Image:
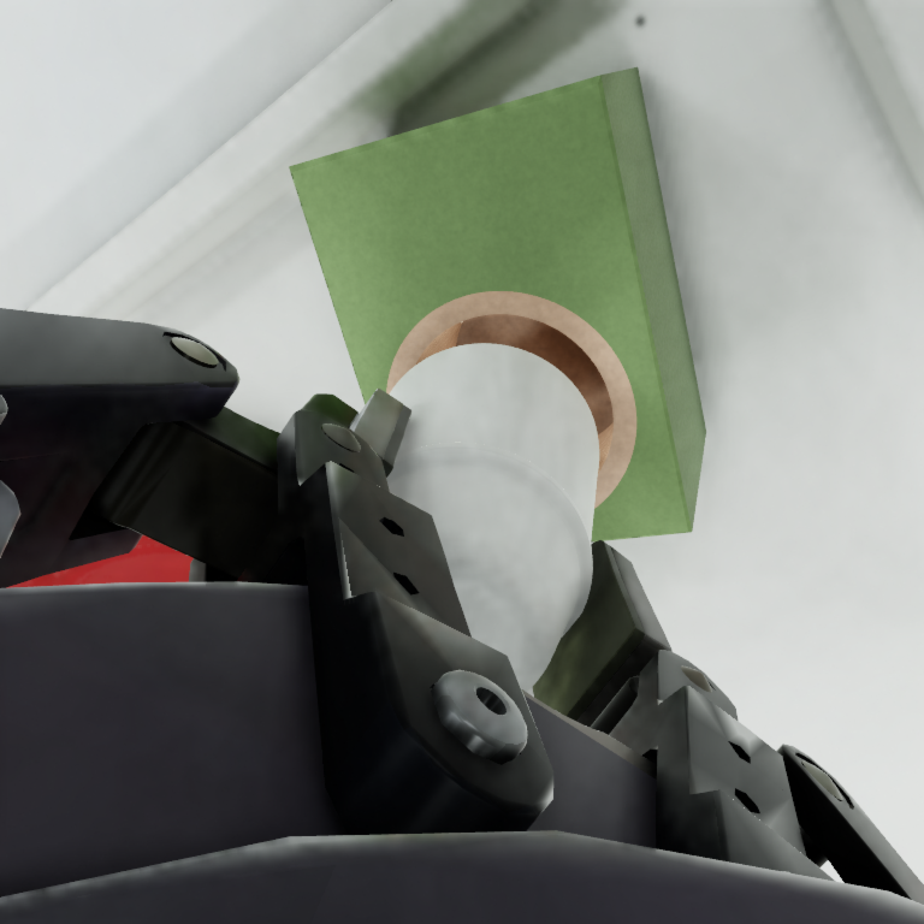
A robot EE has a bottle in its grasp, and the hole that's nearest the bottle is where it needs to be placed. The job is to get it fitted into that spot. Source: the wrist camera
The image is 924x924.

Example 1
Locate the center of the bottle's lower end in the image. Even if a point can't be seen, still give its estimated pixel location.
(485, 451)
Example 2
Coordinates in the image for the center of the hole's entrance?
(506, 418)
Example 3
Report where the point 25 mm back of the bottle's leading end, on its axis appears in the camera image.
(475, 502)
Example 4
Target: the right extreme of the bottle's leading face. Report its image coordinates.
(598, 457)
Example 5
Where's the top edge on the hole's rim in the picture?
(508, 314)
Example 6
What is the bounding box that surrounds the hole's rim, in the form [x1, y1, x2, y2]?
[406, 314, 613, 512]
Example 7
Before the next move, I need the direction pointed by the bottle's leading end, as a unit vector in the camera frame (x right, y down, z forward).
[0.10, -0.37, 0.92]
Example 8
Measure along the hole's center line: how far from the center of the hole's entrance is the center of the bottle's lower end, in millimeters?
17.5 mm
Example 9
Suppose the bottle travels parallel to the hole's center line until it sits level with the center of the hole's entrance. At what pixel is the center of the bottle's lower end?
(506, 420)
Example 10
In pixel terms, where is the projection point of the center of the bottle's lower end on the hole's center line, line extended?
(485, 449)
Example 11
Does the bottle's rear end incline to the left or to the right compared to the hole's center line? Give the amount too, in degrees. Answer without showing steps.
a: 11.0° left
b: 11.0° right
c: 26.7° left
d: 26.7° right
b
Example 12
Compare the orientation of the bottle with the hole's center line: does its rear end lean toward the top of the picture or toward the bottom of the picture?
up
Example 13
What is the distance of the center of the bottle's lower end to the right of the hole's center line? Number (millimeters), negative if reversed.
0.1
